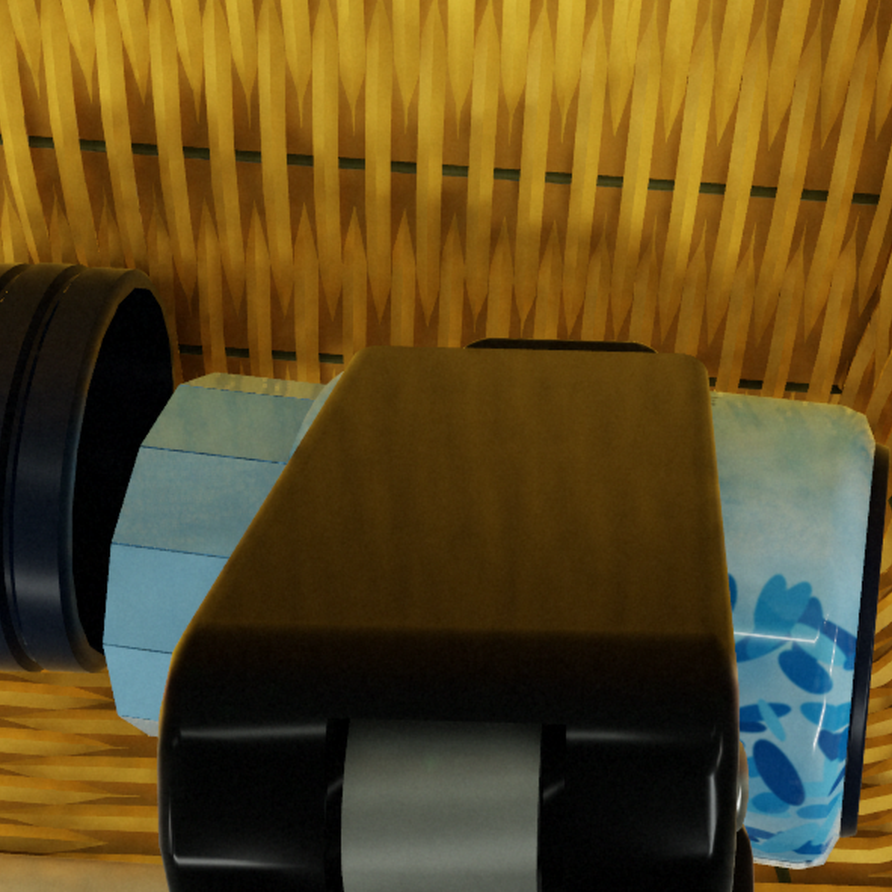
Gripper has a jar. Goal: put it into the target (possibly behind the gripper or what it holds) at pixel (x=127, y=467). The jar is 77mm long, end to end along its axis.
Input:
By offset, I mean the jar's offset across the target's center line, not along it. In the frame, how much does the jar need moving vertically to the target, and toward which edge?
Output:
8.7 mm, toward the top edge
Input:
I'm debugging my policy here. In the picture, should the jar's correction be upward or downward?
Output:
Upward
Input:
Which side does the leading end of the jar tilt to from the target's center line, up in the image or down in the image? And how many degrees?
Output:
up, 3.9°
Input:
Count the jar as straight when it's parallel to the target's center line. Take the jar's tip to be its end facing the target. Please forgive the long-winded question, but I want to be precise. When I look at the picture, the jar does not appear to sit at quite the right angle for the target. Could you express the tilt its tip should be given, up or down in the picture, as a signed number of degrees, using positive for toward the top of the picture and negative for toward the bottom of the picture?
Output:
-3.9°
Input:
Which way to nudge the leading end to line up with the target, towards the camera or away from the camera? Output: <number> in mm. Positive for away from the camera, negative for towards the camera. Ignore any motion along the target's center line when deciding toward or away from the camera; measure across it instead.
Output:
2.7
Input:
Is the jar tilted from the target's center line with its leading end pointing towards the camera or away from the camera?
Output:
away
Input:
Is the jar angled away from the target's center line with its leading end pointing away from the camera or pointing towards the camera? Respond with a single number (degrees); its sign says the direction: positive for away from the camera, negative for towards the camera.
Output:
8.5
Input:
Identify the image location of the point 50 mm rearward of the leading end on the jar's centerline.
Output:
(623, 605)
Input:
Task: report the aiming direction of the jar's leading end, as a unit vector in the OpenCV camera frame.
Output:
[-0.99, -0.09, 0.14]
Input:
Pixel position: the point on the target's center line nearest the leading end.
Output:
(196, 471)
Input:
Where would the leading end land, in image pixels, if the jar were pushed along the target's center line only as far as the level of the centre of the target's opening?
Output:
(112, 546)
